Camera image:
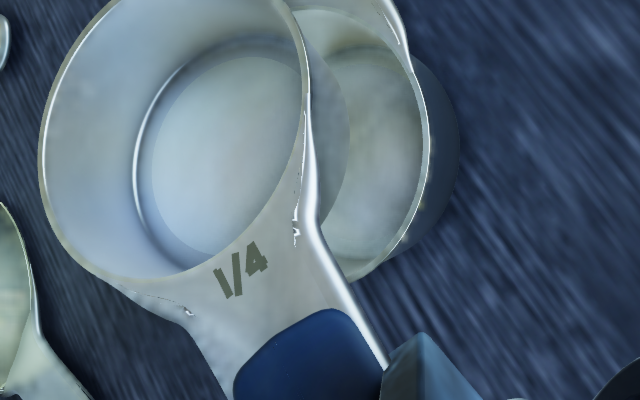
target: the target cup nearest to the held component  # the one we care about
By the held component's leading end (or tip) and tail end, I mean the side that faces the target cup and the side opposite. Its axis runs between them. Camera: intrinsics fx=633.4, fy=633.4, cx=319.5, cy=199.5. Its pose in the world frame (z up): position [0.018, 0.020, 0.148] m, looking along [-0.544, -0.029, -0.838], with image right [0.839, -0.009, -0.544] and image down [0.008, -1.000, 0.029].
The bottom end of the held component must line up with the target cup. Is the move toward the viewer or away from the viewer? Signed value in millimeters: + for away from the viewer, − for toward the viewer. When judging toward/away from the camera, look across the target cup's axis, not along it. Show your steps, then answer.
Leading end at (234, 154), target cup at (295, 149)
Gap along the axis ≈ 15.0 mm
Pushed straight in, it lands at (277, 156)
Its miss has a component of 17.8 px away from the viewer
Scale that way ≈ 3.5 px/mm
Offset = 17.8 / 3.5 = 5.1 mm
So: -5.1
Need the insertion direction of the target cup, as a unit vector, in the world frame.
[0.00, 0.00, -1.00]
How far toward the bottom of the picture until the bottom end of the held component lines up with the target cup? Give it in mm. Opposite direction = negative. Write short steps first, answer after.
Leading end at (234, 154), target cup at (295, 149)
Gap along the axis ≈ 15.0 mm
Pushed straight in, it lands at (277, 156)
Its miss has a component of 8.4 px toward the bottom of the picture
Scale that way ≈ 4.34 px/mm
Offset = 8.4 / 4.34 = 1.9 mm
So: -1.9
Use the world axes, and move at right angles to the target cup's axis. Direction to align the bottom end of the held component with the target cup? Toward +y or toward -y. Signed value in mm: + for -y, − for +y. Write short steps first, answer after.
Move toward the bottom of the picture ≈ -1.9 mm, along [-0.08, -1.00, 0.00]
Move away from the viewer ≈ -5.1 mm, along [-1.00, 0.08, 0.00]
y: -1.9 × -1.0 + -5.1 × 0.08 = 1.5 mm
So: -1.5
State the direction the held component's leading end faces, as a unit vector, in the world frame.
[-0.12, -0.23, -0.97]
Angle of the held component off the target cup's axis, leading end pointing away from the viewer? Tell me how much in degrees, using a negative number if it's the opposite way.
+6
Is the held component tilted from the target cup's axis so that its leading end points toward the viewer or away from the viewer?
Away
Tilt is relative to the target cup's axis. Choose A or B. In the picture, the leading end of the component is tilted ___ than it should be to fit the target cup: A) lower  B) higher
A
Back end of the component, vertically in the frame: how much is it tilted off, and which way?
14°, up
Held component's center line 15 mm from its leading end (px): (192, 134)
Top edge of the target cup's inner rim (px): (302, 9)
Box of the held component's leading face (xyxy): [134, 34, 352, 282]
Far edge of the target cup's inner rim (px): (194, 144)
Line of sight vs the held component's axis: 37 degrees
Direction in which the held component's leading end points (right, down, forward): [0.43, 0.20, 0.88]
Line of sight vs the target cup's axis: 35 degrees
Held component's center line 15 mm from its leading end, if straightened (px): (184, 152)
